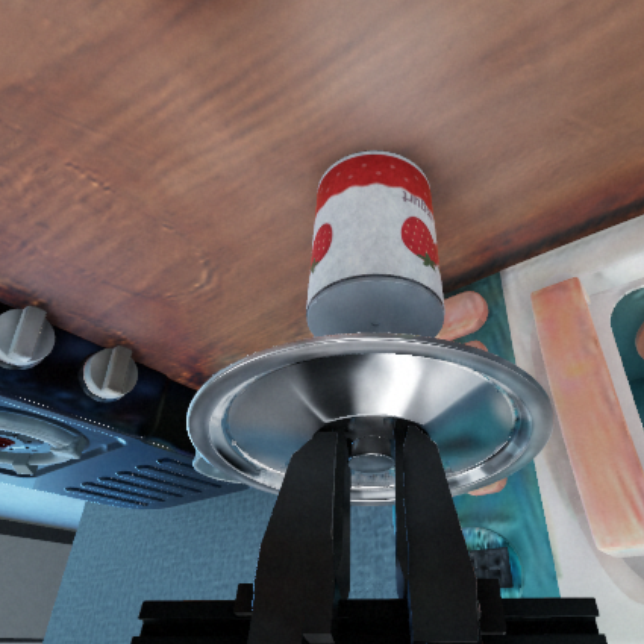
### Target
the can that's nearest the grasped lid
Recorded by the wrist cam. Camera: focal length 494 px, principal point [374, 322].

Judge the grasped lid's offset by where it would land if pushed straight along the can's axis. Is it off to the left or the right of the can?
left
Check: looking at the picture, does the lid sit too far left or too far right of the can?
Too far left
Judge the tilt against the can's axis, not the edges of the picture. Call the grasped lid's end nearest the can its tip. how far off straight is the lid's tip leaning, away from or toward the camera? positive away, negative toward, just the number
+6°
